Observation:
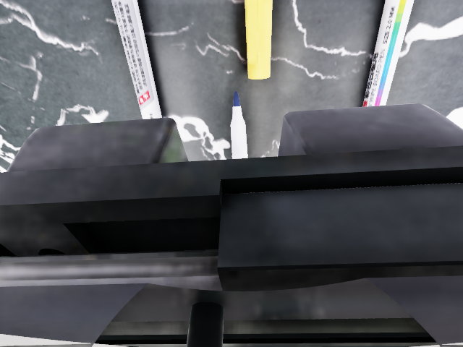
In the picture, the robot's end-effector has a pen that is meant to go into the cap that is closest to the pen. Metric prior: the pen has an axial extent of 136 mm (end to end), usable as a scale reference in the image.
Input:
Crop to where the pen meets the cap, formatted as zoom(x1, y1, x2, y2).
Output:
zoom(180, 50, 290, 160)
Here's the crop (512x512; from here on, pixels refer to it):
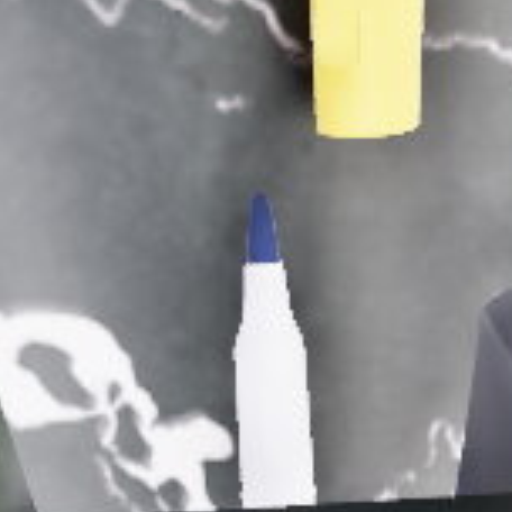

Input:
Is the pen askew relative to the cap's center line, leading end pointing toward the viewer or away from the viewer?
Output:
away

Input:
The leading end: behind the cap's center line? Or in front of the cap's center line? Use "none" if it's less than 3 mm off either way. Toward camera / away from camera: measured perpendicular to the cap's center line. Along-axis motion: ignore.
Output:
none

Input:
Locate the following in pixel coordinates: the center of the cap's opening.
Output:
[367, 127]

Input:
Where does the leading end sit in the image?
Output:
[259, 192]

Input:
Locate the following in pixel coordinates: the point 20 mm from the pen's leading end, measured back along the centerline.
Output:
[271, 375]

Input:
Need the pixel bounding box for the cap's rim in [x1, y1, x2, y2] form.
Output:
[324, 119, 411, 136]

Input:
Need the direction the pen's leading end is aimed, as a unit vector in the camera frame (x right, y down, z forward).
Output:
[-0.07, -0.95, -0.31]

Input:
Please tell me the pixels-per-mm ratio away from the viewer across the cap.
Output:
1.8

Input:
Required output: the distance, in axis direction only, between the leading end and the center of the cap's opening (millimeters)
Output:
6

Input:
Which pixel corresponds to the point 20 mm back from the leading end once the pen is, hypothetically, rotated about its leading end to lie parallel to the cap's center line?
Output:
[269, 365]

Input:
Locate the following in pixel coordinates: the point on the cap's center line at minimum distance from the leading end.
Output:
[367, 183]

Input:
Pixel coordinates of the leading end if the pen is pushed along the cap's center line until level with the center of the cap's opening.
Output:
[256, 136]

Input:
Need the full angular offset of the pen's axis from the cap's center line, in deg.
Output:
13
